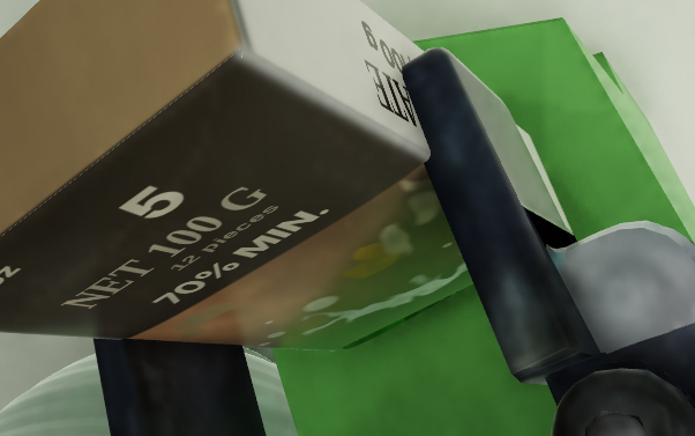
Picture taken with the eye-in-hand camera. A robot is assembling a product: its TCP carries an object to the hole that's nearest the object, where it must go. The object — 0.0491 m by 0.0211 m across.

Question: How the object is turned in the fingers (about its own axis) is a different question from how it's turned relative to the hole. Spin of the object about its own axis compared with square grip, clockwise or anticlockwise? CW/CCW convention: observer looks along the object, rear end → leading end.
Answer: Clockwise
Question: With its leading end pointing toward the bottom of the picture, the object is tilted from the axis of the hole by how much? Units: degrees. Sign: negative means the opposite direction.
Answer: 1
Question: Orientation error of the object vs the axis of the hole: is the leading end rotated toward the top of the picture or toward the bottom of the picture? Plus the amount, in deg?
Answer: Down, 1°
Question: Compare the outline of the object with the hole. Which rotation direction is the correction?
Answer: Counterclockwise
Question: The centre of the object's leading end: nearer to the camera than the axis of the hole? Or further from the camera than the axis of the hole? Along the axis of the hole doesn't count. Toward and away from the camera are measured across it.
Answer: Nearer
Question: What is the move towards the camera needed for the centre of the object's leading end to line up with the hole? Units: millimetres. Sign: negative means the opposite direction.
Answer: -7.6
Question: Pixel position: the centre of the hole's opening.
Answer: (423, 246)
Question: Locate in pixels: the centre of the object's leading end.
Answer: (426, 246)
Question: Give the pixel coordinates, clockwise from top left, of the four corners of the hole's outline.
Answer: (311, 257), (509, 129), (562, 233), (345, 355)
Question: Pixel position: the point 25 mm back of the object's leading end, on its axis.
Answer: (343, 219)
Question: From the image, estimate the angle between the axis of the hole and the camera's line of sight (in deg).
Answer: 30°
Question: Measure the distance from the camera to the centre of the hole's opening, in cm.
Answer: 13.9 cm
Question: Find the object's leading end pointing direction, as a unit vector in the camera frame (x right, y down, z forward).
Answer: [0.52, 0.16, 0.84]
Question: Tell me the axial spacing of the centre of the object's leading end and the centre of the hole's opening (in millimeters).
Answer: 12.3 mm
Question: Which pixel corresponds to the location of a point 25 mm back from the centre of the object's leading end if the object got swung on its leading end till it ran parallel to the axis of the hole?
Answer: (342, 222)
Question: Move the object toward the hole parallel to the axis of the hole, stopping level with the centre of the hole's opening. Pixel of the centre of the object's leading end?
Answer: (457, 255)
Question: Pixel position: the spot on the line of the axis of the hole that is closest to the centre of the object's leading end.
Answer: (390, 237)
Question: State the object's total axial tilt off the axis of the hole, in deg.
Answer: 1°
